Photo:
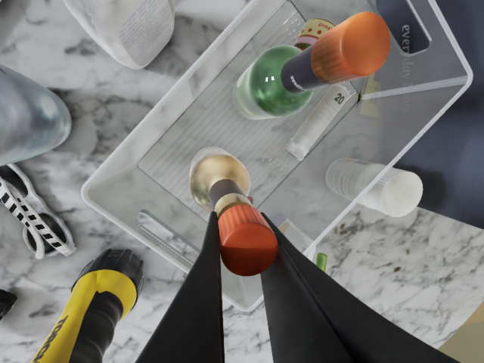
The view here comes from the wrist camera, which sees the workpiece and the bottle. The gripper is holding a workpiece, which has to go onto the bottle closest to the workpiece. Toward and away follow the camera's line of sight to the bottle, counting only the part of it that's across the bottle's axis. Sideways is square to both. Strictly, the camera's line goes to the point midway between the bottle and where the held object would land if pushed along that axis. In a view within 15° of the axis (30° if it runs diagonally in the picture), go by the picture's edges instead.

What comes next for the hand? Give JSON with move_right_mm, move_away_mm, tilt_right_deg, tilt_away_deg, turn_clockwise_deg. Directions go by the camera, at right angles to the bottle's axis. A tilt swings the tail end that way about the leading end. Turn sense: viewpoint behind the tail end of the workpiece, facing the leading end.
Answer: {"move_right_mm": 0.0, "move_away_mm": -2.2, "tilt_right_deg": 1, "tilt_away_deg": 0, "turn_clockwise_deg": 0}

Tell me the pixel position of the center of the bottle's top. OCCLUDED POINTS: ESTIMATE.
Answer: [237, 221]

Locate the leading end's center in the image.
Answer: [240, 228]

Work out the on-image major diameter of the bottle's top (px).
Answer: 42 px

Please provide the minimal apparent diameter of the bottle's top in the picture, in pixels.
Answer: 38 px

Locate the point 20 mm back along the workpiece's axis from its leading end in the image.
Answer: [249, 248]

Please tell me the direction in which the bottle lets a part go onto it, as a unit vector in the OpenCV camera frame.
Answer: [-0.19, -0.22, 0.96]

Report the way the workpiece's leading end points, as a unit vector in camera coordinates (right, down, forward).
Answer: [-0.18, -0.22, 0.96]

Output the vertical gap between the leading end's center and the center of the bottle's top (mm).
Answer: 3.7 mm

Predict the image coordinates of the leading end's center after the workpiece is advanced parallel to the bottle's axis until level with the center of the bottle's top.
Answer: [239, 225]

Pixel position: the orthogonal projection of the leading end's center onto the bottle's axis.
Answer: [239, 224]
